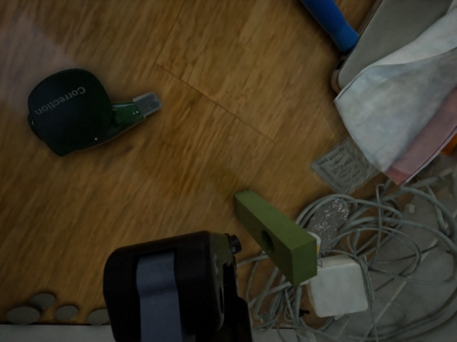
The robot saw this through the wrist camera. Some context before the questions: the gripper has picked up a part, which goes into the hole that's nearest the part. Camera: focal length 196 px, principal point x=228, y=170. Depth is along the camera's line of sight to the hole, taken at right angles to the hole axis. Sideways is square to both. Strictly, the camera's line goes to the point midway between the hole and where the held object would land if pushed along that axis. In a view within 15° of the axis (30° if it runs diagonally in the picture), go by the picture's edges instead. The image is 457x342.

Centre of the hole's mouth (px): x=267, y=241
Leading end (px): x=237, y=242
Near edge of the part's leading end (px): x=239, y=241
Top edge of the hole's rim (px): x=262, y=229
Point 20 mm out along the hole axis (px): x=245, y=250
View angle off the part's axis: 75°
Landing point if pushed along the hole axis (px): x=263, y=232
